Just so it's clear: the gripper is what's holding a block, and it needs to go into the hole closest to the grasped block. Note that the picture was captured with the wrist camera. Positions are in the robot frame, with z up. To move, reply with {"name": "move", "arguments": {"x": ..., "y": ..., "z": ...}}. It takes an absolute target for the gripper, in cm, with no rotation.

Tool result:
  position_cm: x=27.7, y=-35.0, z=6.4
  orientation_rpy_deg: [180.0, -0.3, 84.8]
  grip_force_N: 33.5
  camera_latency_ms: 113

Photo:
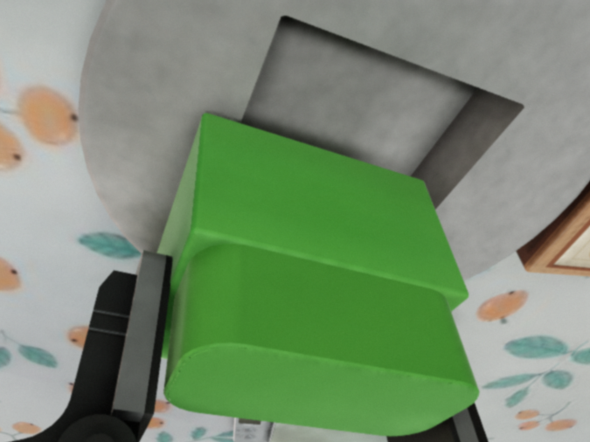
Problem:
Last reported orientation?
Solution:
[180.0, -0.3, 84.8]

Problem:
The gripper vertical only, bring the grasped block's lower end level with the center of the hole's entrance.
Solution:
{"name": "move", "arguments": {"x": 27.7, "y": -35.0, "z": 6.0}}
